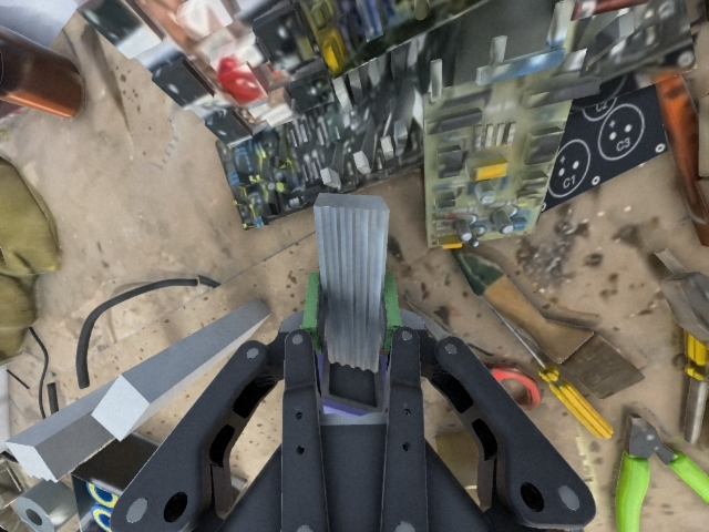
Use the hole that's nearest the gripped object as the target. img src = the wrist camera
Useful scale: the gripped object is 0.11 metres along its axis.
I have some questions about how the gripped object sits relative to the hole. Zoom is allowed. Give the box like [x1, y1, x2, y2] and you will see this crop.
[70, 130, 440, 500]
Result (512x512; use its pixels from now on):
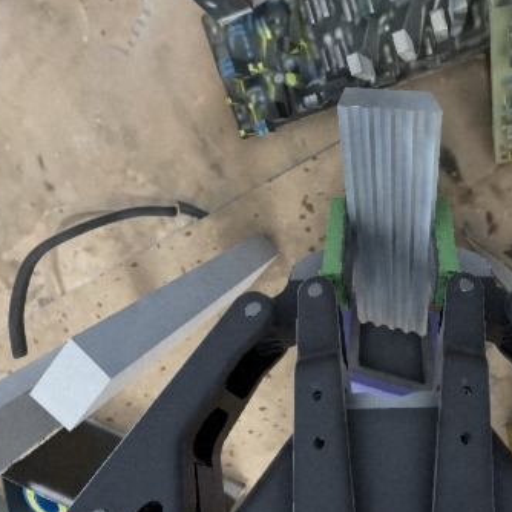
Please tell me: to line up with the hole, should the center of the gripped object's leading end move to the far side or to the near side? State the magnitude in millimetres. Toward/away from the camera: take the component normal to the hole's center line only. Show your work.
Leading end at [390, 305], hole at [390, 342]
Gap along the axis ≈ 8.1 mm
Pushed straight in, it lands at [390, 312]
Its miss has a component of 30.3 px to the far side
Scale that way ≈ 1.9 px/mm
Offset = 30.3 / 1.9 = 15.9 mm
Answer: Near side, 15.9 mm
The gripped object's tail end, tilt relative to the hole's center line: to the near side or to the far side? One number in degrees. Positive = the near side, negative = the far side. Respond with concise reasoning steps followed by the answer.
If it were straight, the gripped object would be seen about 24° from end-on
It's seen about 39° from end-on
Its tail end leans 39 - 24 = 15° to the far side, so its leading end points to the near side
Answer: -15
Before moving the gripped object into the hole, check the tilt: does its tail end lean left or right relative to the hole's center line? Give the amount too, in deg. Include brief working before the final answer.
Leading end at [390, 305]
50 mm back along its center line: [388, 231]
If it were straight, that would be at [391, 253]
The difference has a component of 3.1 px left
At about 2.28 px/mm, that's 3.1 / 2.28 = 1.4 mm
Its tail end leans asin(1.4 / 50) = 2° that way, so its leading end points right
Answer: Left, 2°
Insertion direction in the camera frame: [-0.02, 0.71, 0.71]
